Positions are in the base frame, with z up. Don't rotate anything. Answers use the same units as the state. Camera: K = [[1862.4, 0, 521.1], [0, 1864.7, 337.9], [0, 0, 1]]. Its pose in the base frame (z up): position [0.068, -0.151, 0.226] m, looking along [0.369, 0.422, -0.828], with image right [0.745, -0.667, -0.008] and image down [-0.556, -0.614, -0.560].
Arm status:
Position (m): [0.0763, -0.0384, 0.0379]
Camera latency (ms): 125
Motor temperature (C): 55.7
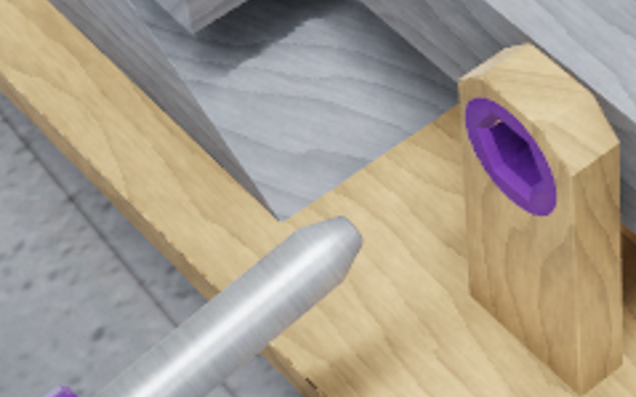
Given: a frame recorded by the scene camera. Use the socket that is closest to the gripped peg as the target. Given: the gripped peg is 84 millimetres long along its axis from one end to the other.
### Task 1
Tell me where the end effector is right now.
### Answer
[0.0763, -0.0384, 0.0379]
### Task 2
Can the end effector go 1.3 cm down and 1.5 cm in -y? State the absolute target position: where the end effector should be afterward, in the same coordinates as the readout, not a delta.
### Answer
[0.0763, -0.0534, 0.0249]
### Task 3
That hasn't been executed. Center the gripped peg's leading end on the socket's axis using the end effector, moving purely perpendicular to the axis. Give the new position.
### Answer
[0.0763, -0.0387, 0.0314]
